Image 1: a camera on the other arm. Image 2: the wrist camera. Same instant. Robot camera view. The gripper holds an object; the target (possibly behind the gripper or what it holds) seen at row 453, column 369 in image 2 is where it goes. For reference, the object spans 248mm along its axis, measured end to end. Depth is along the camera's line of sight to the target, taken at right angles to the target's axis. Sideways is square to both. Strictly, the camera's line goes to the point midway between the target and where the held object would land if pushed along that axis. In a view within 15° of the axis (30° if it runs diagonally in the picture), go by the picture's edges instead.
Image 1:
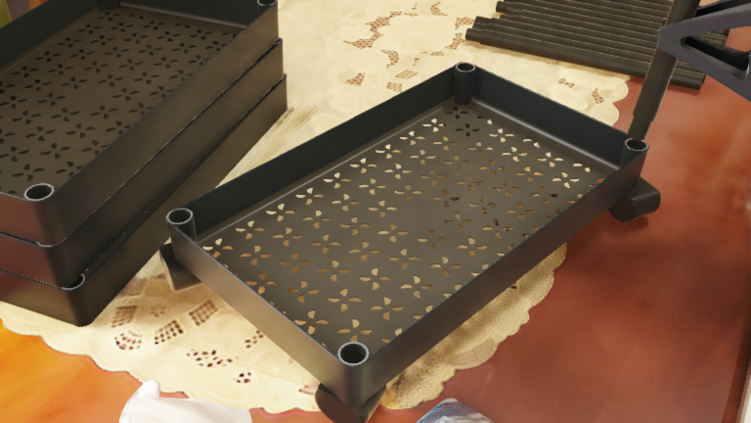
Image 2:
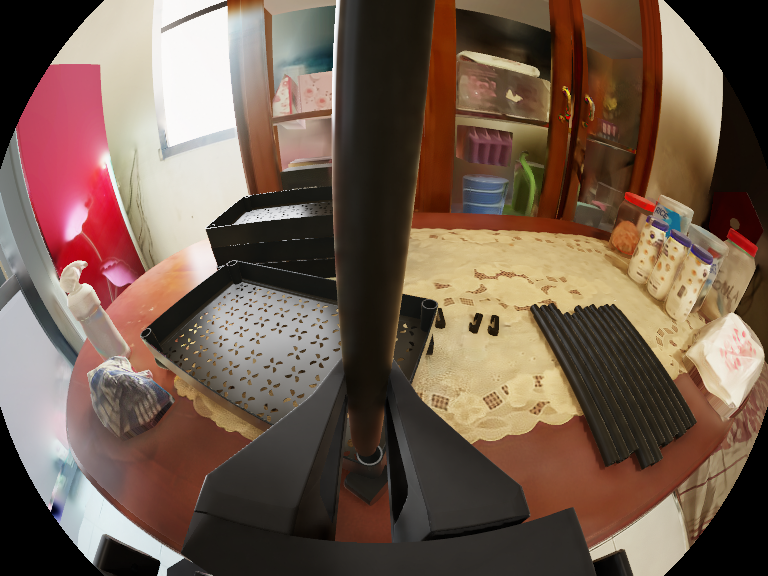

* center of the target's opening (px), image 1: (636, 144)
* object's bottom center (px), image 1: (636, 136)
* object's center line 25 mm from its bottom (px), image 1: (647, 107)
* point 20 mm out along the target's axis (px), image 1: (642, 122)
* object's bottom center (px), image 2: (365, 446)
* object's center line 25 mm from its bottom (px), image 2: (365, 434)
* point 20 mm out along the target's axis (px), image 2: (367, 442)
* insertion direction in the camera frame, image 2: [0.01, 0.82, 0.57]
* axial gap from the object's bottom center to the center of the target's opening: 8 mm
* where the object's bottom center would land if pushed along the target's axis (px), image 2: (366, 451)
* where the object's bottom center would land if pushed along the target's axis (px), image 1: (633, 145)
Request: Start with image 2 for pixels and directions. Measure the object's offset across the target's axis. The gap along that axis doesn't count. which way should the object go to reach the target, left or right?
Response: right
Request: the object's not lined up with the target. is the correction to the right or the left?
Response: to the right
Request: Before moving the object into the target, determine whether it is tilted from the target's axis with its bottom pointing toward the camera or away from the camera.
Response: away
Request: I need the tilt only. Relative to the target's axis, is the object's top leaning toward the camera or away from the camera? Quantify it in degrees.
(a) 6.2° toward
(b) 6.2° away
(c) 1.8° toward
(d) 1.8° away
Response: a
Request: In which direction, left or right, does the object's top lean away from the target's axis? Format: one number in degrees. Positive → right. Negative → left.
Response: +3.2
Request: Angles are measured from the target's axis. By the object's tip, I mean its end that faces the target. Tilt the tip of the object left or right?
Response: Right
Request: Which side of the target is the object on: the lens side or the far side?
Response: the far side
